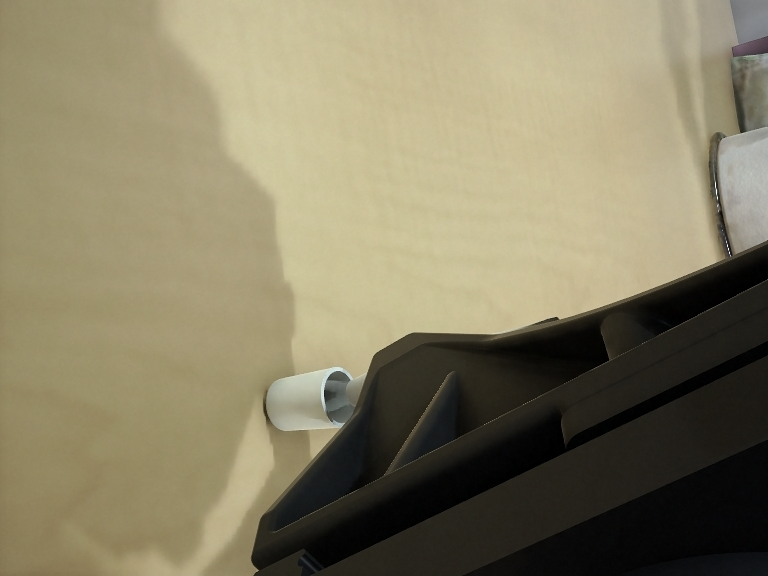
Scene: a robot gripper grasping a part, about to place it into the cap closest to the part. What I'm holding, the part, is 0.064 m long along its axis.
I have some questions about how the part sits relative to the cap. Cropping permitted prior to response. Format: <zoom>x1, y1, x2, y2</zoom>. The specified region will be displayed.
<zoom>300, 350, 400, 450</zoom>
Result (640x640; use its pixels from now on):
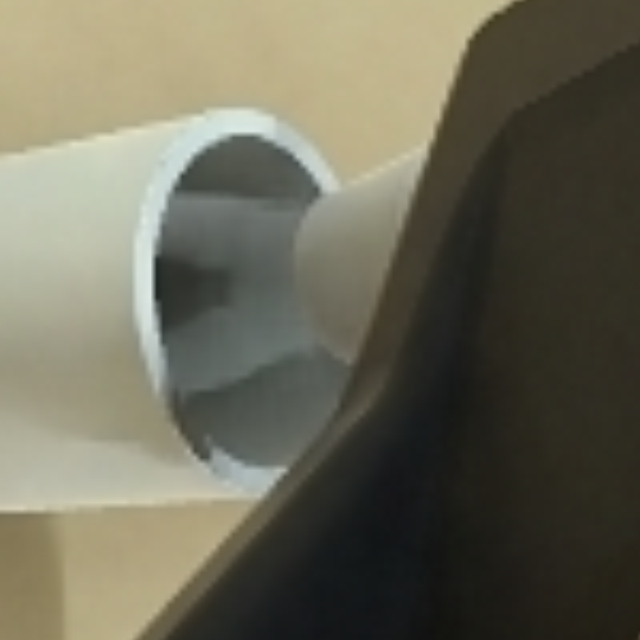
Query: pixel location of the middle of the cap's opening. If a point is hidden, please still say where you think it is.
[258, 300]
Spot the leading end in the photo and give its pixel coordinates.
[342, 278]
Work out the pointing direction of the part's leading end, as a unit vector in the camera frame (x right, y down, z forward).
[-0.76, 0.21, 0.61]
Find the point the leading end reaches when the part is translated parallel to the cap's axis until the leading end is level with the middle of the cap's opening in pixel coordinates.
[280, 286]
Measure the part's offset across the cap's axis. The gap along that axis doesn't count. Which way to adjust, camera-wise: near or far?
Near.
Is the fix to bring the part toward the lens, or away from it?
Toward the lens, 2 mm.
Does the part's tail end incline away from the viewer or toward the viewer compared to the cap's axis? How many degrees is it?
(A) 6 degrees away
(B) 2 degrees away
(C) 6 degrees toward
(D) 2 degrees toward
C
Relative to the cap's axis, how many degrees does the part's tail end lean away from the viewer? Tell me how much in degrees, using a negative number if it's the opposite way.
-6
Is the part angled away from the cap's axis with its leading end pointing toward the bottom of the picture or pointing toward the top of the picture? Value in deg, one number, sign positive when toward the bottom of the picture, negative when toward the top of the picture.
2
